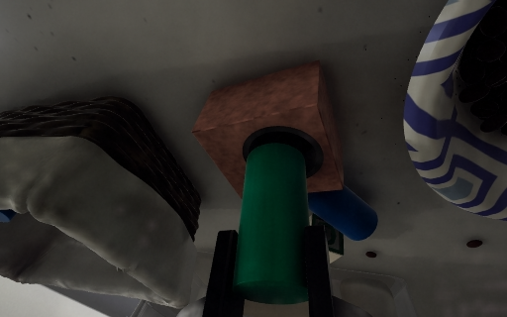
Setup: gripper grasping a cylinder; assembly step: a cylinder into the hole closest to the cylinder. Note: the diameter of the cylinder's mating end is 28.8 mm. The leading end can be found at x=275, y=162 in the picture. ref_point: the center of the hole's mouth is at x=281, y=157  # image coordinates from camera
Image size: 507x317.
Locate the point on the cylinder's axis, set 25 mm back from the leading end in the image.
x=274, y=206
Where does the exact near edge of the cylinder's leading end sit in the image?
x=278, y=142
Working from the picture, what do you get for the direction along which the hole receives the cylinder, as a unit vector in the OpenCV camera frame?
[0.18, -0.73, 0.66]
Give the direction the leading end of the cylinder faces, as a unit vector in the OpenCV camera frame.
[0.07, -0.75, 0.66]
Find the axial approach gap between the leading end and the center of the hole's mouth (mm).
4
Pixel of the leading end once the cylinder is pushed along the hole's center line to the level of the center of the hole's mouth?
x=276, y=156
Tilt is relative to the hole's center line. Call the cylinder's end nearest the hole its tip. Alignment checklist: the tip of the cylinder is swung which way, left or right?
left
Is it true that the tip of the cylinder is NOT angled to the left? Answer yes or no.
no
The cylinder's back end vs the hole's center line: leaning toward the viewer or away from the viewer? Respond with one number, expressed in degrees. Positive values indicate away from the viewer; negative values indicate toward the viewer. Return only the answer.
0
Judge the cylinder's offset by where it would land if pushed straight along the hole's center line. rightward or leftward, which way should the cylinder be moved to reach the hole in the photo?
rightward
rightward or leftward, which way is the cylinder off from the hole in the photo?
leftward
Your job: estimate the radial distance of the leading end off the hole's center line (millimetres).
3
